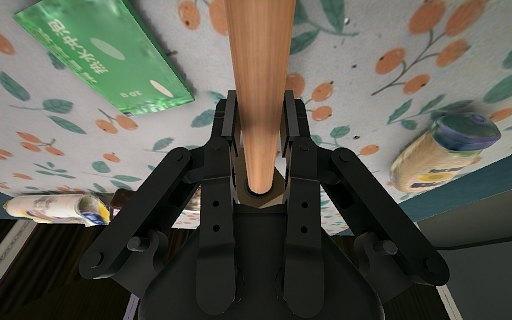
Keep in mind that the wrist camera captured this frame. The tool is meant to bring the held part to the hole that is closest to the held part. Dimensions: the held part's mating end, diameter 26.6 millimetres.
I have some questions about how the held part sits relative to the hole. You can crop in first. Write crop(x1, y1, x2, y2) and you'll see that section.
crop(220, 130, 320, 230)
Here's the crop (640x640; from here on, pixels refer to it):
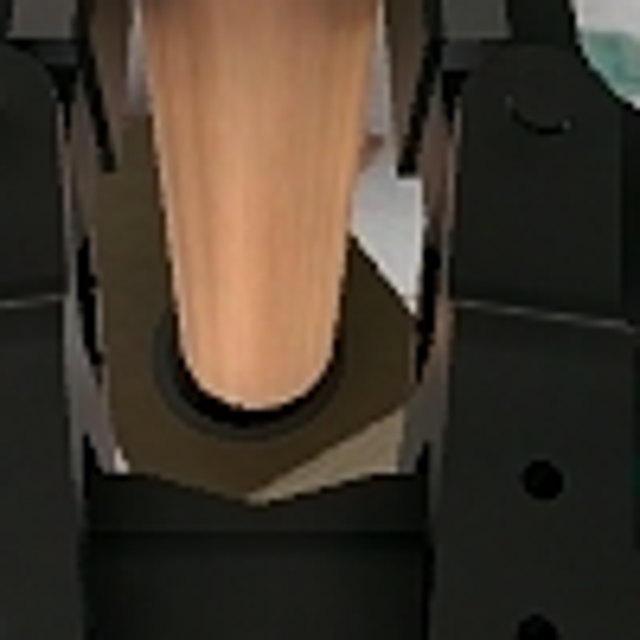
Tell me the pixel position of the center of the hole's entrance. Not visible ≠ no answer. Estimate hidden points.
[247, 350]
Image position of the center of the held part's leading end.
[257, 339]
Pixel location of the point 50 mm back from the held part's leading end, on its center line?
[256, 182]
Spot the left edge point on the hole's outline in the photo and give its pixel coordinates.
[165, 357]
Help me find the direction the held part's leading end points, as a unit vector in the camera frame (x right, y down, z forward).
[0.02, 0.54, 0.84]
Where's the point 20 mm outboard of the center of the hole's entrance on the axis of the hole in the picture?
[242, 295]
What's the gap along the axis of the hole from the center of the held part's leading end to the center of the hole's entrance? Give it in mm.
4.0 mm
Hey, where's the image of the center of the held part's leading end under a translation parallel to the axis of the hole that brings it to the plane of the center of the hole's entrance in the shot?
[257, 349]
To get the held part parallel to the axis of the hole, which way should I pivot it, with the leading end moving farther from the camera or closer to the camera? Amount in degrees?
closer, 2 deg
